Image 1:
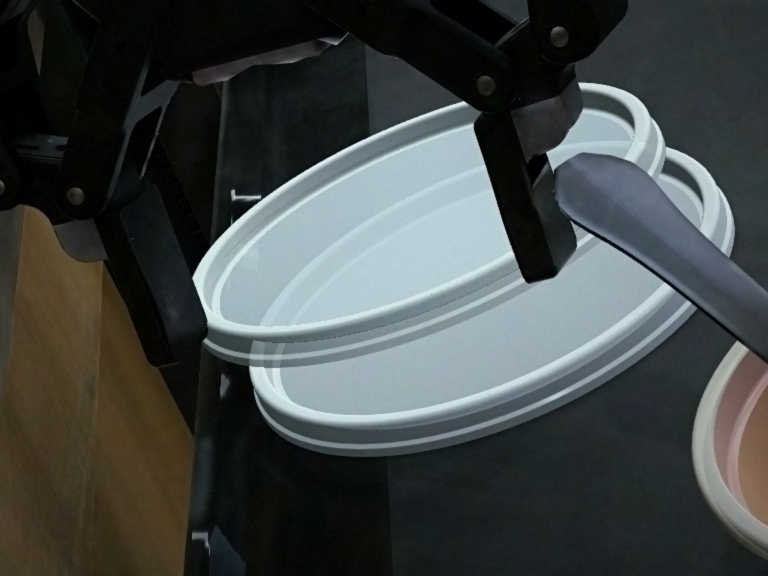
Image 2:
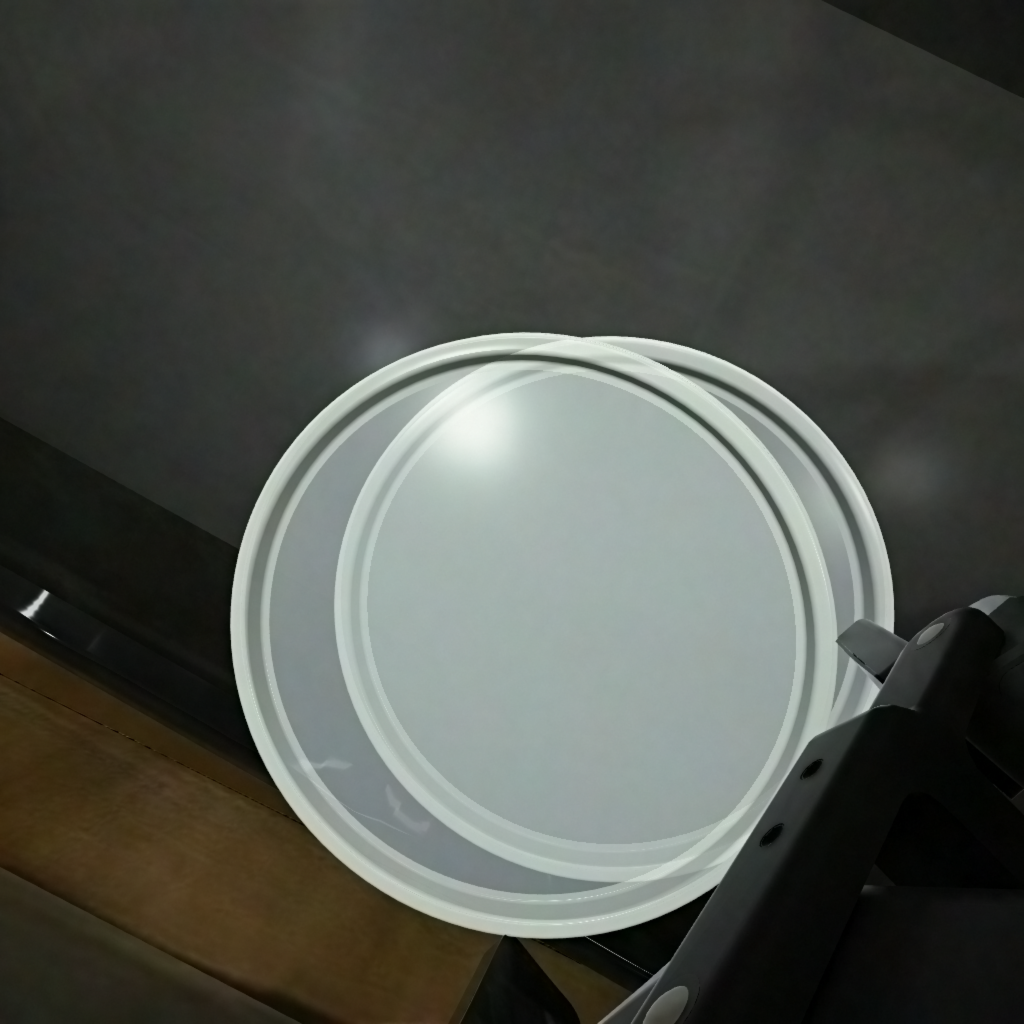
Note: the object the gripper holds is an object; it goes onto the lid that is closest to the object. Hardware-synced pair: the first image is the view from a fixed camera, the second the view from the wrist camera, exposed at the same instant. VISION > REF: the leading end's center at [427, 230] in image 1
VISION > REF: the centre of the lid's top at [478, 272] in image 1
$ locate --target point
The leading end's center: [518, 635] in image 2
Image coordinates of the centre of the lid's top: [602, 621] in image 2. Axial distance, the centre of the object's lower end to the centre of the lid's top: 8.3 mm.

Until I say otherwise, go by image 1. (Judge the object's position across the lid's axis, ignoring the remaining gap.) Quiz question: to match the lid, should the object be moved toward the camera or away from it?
Toward it
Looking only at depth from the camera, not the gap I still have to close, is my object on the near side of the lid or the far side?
It's on the far side.
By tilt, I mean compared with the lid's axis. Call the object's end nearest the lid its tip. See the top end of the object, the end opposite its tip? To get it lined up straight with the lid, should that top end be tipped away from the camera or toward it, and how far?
Toward the camera, 4 degrees.
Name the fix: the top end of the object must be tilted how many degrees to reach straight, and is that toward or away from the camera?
4 degrees toward the camera
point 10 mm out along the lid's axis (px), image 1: [462, 237]
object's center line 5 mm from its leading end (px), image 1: [419, 212]
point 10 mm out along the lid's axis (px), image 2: [602, 634]
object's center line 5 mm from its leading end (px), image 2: [514, 641]
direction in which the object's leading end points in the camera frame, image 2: [0.17, -0.07, 0.98]
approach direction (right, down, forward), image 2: [0.11, -0.10, 0.99]
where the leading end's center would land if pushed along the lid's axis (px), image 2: [522, 624]
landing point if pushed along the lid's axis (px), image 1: [440, 259]
